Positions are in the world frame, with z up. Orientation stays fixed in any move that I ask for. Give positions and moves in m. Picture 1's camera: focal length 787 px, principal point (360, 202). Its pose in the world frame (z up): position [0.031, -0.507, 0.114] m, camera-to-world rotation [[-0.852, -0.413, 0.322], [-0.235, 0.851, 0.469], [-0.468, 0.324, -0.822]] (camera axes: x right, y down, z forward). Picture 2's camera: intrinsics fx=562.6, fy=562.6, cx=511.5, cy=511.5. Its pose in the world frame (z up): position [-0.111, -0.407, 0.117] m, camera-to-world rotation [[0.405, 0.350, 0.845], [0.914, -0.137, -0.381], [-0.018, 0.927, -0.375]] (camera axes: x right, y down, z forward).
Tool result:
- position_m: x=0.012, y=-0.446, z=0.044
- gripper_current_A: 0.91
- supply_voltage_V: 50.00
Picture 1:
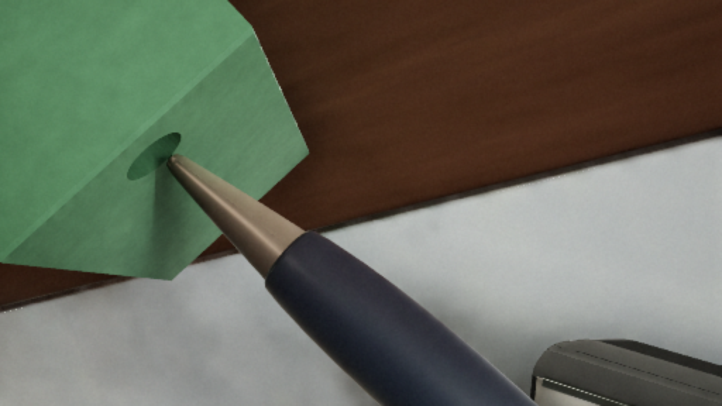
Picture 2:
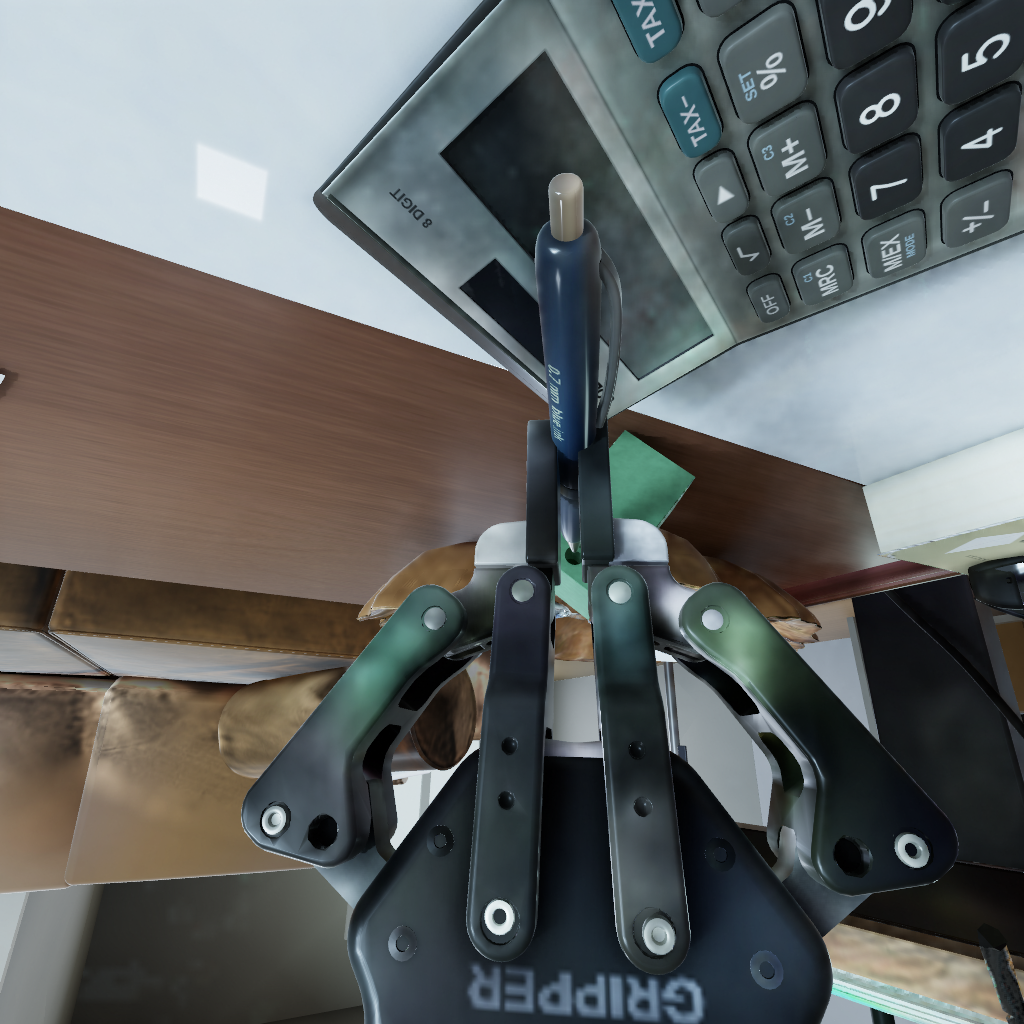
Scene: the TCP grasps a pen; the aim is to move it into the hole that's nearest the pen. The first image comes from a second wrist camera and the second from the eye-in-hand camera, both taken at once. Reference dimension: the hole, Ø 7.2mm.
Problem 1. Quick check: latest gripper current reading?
0.91 A

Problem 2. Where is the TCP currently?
x=0.012, y=-0.446, z=0.044

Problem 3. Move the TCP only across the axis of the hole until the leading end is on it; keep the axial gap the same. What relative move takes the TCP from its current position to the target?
x=0.000, y=0.000, z=0.002
